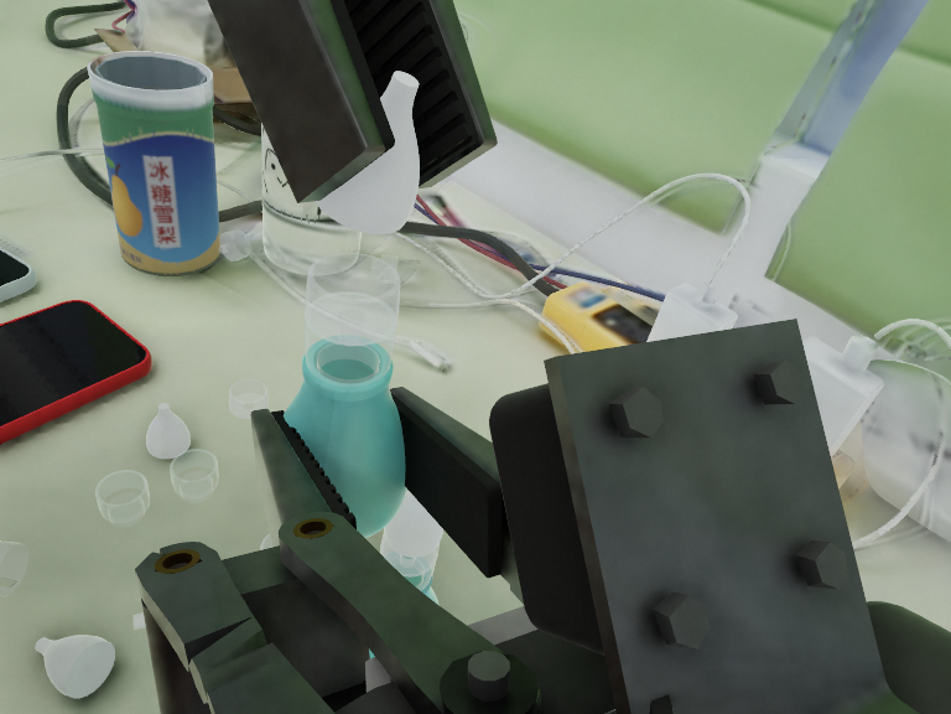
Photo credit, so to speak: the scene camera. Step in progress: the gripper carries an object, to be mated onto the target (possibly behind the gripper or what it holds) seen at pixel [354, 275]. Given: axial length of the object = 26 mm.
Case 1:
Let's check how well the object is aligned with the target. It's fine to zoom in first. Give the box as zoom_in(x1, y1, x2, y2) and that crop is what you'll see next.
zoom_in(190, 0, 580, 390)
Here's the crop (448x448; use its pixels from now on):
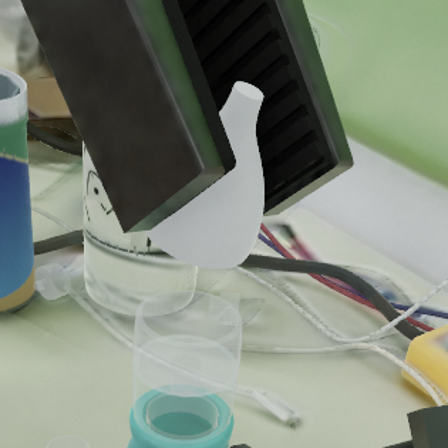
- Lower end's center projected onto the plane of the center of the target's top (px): (188, 314)
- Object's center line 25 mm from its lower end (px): (246, 97)
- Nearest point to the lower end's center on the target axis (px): (197, 231)
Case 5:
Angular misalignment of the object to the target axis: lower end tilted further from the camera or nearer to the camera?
Further
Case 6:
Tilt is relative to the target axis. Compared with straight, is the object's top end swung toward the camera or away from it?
The top end is swung toward the camera.
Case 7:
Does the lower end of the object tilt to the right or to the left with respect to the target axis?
Left
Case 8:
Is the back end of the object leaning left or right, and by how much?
Right, 13°
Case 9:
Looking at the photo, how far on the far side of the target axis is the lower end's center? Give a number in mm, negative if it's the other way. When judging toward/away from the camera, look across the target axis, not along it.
0.3
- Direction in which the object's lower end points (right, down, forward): [-0.41, 0.64, 0.65]
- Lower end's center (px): (195, 230)
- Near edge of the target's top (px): (187, 346)
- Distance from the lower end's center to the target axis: 0.4 mm
